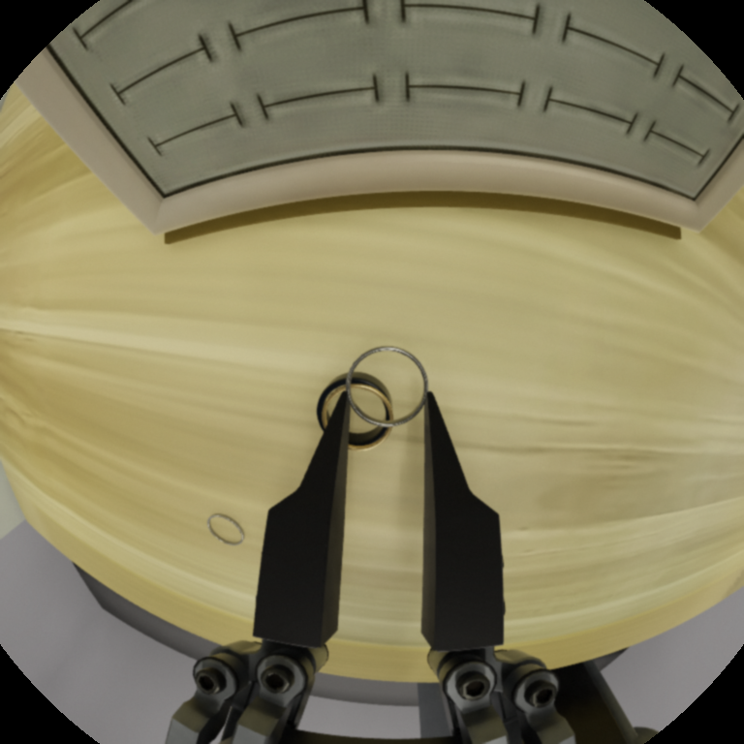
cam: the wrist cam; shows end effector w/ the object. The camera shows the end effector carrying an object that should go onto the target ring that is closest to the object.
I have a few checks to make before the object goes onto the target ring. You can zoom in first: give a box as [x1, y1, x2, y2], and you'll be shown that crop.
[280, 230, 510, 460]
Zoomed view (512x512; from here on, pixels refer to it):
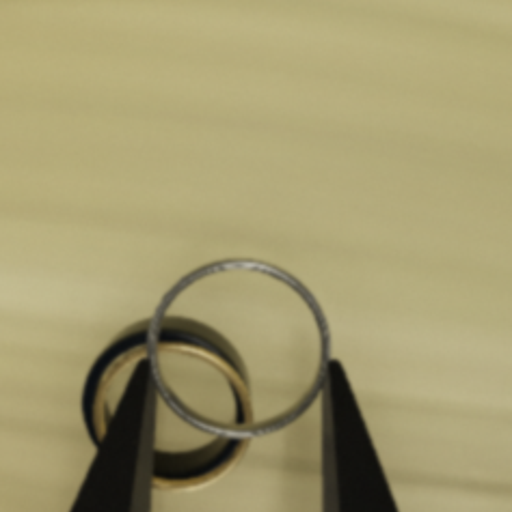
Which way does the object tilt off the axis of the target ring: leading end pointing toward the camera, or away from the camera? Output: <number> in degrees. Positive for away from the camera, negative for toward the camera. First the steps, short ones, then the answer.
Leading end at x=239, y=347
10 mm back along its center line: x=237, y=371
If it were straight, that would be at x=236, y=376
The difference has a component of 4.9 px toward the camera
At about 9.19 px/mm, that's 4.9 / 9.19 = 0.5 mm
Its back end leans asin(0.5 / 10) = 3° that way, so its leading end points away from the camera
So: 3
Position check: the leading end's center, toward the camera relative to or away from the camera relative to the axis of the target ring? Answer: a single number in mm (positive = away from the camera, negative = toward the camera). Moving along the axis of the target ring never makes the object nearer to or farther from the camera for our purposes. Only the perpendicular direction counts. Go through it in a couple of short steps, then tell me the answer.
Leading end at x=239, y=347, target ring at x=171, y=422
Gap along the axis ≈ 7.3 mm
Pushed straight on, it lands at x=240, y=329
Its miss has a component of 104.5 px toward the camera
Scale that way ≈ 7.26 px/mm
Offset = 104.5 / 7.26 = 14.4 mm
So: -14.4
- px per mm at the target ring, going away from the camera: 6.8
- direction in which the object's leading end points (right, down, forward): [0.06, -0.21, 0.98]
